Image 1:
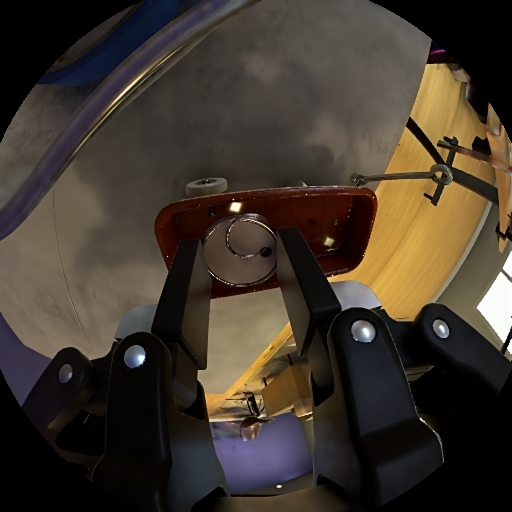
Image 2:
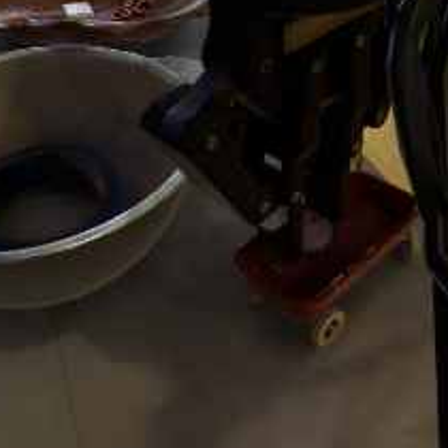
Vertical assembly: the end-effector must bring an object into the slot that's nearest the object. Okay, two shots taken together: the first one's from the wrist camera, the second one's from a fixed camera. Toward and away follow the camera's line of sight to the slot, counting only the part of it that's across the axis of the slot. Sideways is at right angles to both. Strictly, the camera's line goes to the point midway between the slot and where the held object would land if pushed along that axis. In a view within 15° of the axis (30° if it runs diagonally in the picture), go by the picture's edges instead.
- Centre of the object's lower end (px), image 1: (243, 251)
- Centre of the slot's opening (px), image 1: (282, 247)
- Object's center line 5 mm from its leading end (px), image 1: (243, 259)
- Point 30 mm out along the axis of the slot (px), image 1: (312, 298)
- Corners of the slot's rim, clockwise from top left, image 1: (155, 215), (377, 194), (357, 268), (185, 300)
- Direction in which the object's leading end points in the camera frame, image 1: [-0.10, -0.57, 0.82]
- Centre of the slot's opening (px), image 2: (334, 228)
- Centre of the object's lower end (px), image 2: (303, 231)
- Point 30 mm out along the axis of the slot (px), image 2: (338, 179)
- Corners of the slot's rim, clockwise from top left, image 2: (232, 255), (356, 169), (423, 202), (306, 304)
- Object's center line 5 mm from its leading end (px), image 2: (303, 223)
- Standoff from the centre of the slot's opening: 6.4 mm
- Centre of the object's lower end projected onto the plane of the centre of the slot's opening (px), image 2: (303, 241)
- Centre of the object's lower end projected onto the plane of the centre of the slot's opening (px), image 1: (240, 242)
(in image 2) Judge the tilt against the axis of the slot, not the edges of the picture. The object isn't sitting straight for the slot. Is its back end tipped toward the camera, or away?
Toward
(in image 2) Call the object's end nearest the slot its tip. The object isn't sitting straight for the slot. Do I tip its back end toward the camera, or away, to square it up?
Away
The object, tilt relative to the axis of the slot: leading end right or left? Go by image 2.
Right
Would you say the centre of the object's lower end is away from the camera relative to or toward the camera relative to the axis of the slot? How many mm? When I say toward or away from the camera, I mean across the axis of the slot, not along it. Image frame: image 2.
Toward, 11.0 mm
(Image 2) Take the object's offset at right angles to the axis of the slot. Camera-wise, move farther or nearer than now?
Farther
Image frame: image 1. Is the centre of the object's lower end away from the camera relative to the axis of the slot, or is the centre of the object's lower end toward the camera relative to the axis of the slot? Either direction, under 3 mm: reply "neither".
Toward
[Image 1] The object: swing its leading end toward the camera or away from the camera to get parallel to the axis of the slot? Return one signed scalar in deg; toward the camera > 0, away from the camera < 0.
2
